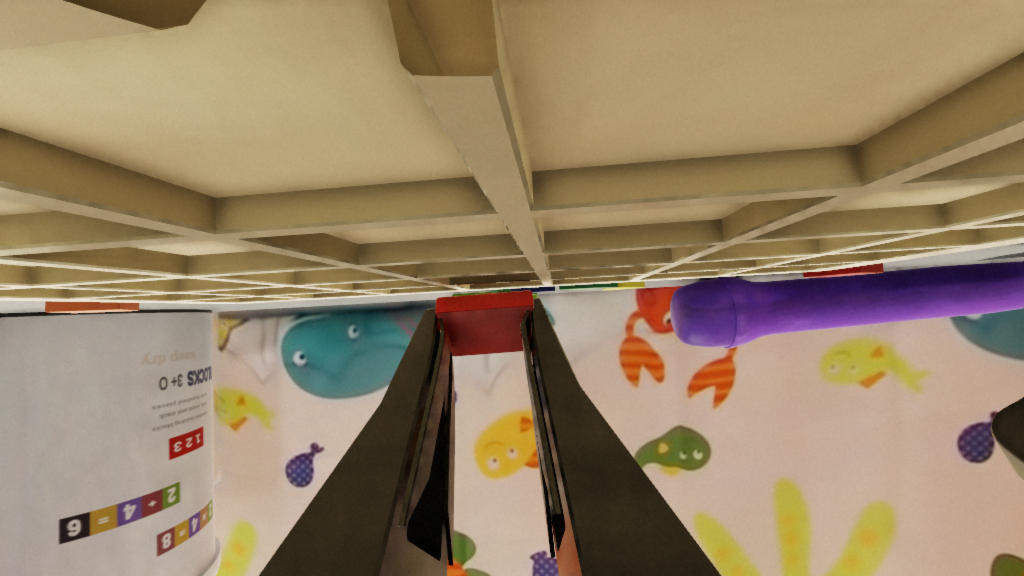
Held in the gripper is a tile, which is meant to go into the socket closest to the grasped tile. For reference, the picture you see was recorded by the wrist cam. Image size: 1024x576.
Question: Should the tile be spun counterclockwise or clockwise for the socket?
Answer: Counterclockwise

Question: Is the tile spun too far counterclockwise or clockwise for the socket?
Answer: Clockwise

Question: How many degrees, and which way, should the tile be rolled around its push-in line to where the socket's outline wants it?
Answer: 4° counterclockwise.

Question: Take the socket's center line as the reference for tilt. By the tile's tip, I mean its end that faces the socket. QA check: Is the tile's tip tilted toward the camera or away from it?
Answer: The tip is tilted 32° away from the camera.
